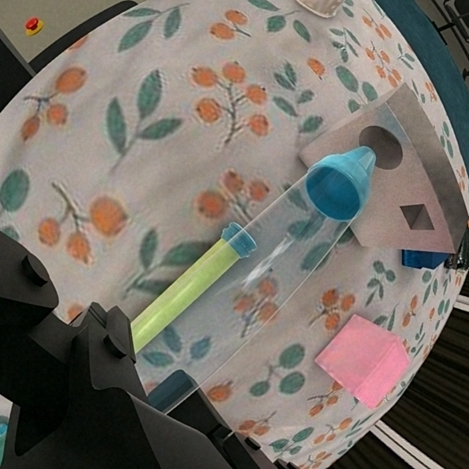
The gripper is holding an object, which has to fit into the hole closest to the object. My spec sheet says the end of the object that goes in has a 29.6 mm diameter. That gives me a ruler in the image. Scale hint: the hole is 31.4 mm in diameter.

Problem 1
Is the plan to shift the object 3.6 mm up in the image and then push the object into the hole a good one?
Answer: No. That move goes the wrong way. Swing the object's rear end 12 deg away from the camera, pivoting on its leading end. Move the object 3.6 mm down in the image. Then slide it straight in.

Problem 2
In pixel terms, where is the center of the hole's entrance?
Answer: [380, 148]

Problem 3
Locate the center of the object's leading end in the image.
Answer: [366, 155]

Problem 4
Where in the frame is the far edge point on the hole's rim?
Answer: [369, 161]

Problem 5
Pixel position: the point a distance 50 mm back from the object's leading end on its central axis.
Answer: [327, 199]

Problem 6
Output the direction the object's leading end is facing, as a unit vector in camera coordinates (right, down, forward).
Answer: [0.71, -0.61, 0.36]

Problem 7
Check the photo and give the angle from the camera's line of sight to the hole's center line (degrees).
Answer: 41 deg

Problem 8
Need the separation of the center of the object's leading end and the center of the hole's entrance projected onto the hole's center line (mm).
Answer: 13.4 mm

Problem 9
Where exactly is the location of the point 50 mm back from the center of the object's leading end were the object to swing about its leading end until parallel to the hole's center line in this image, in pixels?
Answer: [318, 208]

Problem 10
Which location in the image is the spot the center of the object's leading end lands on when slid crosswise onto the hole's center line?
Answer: [371, 159]

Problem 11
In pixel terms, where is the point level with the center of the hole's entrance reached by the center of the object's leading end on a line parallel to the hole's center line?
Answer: [375, 144]
